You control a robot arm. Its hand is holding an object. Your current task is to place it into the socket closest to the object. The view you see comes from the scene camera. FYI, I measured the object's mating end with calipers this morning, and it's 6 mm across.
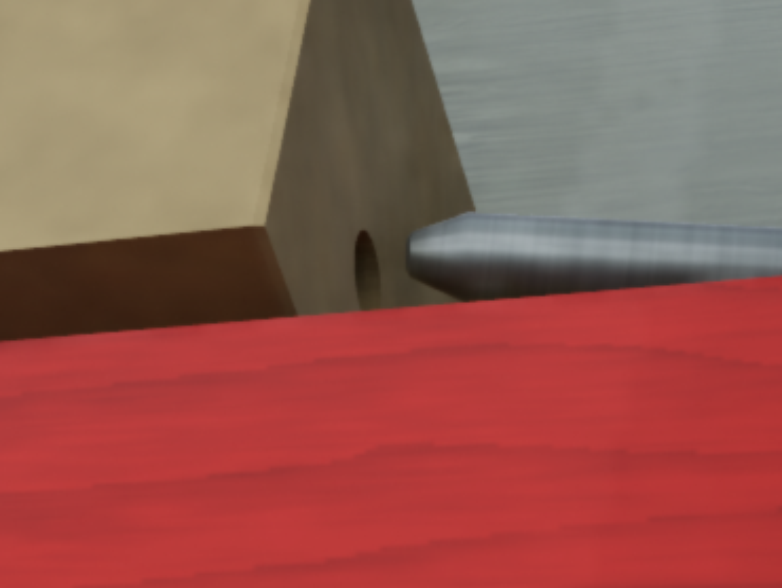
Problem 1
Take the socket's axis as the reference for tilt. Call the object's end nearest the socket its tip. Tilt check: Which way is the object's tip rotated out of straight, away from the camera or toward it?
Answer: The tip is rotated 12.9° toward the camera.
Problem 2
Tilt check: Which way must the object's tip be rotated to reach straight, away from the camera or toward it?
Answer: The tip must be rotated 12.9° away from the camera.
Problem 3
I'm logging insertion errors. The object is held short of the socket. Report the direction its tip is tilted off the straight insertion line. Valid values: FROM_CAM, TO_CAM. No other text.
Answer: TO_CAM
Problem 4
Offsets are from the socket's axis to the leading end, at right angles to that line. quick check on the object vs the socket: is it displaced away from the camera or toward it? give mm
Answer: away from the camera, 1 mm
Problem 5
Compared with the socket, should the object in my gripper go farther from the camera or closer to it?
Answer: It should go closer to the camera.
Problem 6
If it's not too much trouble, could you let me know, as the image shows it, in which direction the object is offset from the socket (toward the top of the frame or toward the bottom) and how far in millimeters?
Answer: Toward the top of the frame, 1 mm
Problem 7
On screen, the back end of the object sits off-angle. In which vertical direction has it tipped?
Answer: Down
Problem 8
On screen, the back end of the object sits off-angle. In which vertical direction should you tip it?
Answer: Up
